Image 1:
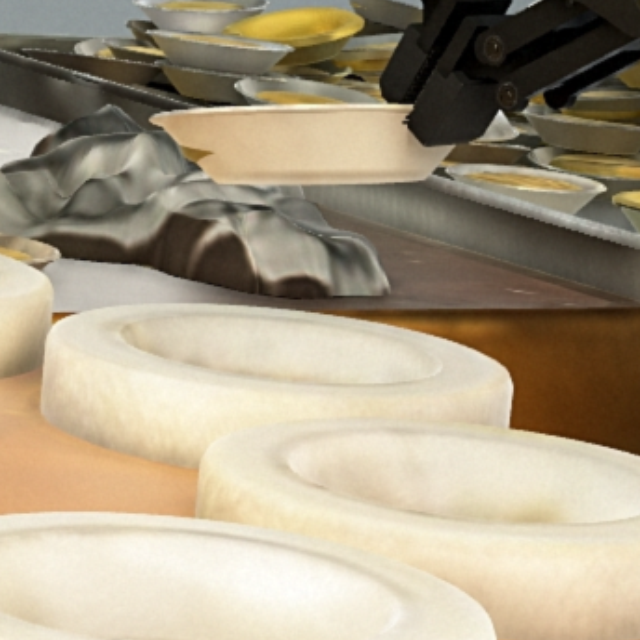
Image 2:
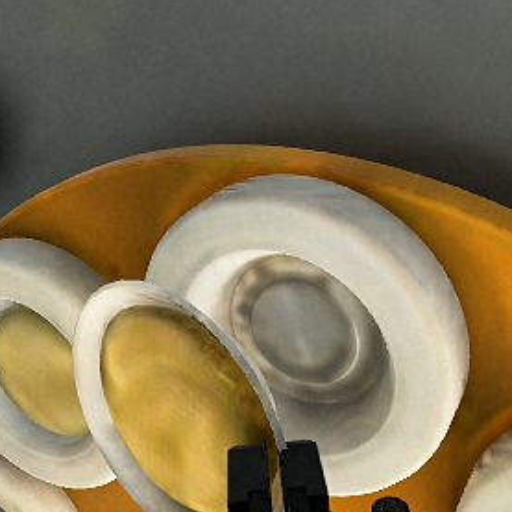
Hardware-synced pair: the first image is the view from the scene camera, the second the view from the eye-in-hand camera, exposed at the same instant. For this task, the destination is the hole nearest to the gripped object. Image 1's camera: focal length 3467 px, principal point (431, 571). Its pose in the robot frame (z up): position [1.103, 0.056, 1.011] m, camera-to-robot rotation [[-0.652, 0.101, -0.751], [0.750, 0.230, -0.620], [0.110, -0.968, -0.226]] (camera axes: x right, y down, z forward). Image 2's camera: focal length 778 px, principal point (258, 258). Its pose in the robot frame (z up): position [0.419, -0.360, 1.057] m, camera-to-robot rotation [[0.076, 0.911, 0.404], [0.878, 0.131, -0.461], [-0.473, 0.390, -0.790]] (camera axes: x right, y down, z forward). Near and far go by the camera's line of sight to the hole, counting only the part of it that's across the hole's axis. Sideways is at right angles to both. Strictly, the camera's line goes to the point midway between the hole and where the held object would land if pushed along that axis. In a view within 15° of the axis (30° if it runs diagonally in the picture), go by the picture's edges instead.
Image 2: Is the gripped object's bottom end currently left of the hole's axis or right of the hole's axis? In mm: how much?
Left, 7.5 mm
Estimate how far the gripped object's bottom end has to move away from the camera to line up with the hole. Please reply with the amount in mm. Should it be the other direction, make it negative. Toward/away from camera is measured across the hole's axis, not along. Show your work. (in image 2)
Image 2: leading end at (209, 397), hole at (282, 358)
Image 1: leading end at (320, 181), hole at (281, 350)
Let g be the gap along the axis, d the offset away from image 2's camera, and s the offset to the right in image 2
s ≈ -7.5 mm
In image 2 it looks 20.4 mm out along the axis: 0.66 g + 0.75 d + 0.02 s = 20.4
In image 1 it looks 38.3 mm out along the axis: 0.99 g - 0.02 d - 0.17 s = 38.3
Solving: g = 37.3 mm, d = -5.4 mm
So: 5.4
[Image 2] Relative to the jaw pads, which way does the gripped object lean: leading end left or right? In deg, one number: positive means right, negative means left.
43
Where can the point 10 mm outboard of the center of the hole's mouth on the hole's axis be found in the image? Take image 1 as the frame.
(285, 306)
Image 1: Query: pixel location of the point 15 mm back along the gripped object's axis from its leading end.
(319, 113)
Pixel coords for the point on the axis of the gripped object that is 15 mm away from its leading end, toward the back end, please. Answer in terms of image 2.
(167, 424)
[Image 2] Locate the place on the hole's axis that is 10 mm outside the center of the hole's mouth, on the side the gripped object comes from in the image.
(267, 375)
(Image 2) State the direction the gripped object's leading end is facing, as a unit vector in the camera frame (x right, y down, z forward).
[0.64, -0.33, 0.70]
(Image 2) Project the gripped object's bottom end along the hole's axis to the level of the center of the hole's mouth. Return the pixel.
(274, 330)
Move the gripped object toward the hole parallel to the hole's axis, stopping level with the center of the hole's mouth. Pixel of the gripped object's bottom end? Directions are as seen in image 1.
(303, 347)
